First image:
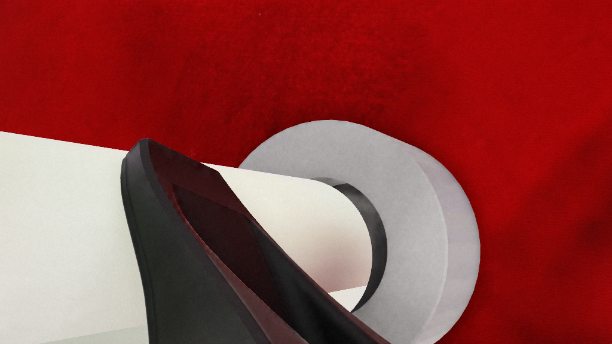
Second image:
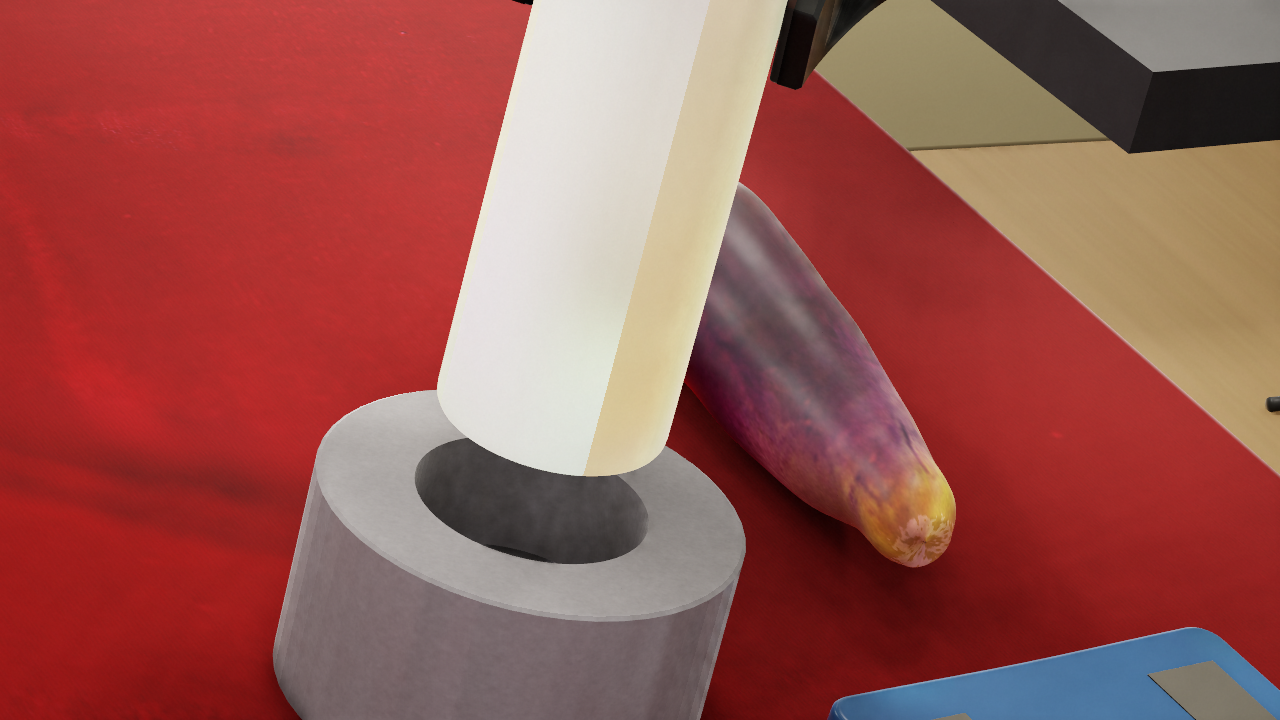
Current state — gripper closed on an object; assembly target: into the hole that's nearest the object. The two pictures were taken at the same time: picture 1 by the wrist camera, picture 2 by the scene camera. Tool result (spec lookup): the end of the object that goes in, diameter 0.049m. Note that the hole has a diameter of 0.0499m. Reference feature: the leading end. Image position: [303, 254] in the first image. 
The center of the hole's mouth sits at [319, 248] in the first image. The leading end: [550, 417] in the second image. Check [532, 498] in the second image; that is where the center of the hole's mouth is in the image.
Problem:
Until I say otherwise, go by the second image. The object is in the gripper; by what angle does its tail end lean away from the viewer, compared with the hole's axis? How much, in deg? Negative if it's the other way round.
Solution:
1

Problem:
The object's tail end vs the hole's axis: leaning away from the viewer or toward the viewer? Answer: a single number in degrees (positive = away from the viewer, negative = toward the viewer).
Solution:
1

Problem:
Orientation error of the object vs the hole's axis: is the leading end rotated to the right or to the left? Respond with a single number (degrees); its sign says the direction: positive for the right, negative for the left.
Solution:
-1

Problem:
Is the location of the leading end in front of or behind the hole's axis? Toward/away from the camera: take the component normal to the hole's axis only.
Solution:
Behind

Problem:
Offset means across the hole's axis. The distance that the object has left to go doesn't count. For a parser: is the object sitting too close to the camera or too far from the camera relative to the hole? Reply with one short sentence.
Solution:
It is too far from the camera.

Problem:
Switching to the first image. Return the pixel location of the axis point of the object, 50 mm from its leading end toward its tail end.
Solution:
[216, 259]

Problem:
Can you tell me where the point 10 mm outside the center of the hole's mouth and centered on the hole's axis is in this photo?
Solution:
[306, 248]

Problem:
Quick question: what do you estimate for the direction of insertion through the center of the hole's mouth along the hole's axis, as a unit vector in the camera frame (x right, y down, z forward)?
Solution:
[0.44, 0.09, 0.89]

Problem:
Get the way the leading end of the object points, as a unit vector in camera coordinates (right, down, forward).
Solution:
[0.44, 0.08, 0.89]

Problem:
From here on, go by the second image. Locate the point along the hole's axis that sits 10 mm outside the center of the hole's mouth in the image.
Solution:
[542, 457]

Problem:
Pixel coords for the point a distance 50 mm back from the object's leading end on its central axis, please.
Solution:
[606, 203]

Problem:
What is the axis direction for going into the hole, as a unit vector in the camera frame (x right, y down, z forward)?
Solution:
[-0.22, 0.86, 0.45]

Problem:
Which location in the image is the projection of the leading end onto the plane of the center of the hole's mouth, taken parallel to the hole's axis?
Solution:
[532, 491]

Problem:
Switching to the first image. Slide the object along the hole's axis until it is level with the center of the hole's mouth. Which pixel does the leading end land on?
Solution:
[325, 253]
